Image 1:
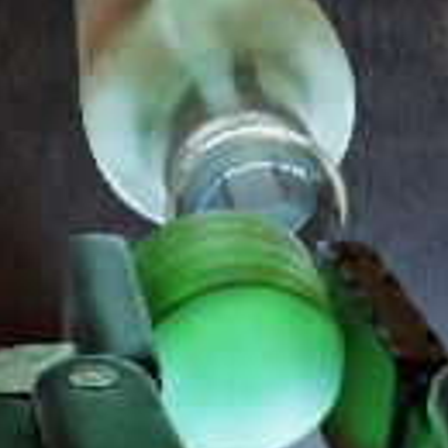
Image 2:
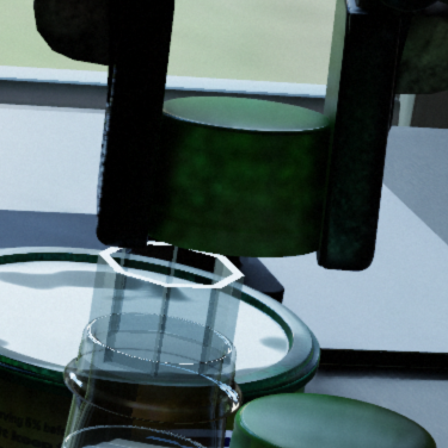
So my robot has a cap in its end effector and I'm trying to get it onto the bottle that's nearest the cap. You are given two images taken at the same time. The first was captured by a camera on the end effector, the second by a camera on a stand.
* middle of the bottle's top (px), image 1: (275, 264)
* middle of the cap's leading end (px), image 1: (214, 295)
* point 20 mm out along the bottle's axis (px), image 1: (302, 337)
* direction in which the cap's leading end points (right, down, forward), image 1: [0.00, -0.45, 0.89]
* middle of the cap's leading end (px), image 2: (233, 236)
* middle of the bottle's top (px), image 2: (171, 264)
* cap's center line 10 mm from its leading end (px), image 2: (240, 167)
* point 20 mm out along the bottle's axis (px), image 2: (192, 129)
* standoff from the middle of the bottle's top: 4 mm
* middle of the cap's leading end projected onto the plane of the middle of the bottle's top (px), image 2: (228, 266)
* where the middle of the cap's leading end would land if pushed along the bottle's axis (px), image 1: (210, 280)
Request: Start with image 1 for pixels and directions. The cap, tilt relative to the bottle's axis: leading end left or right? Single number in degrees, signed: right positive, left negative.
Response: -1.0
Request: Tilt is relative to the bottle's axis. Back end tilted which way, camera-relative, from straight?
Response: Away from the camera.
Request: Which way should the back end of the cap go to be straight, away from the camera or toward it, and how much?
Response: Toward the camera, 6.0 degrees.
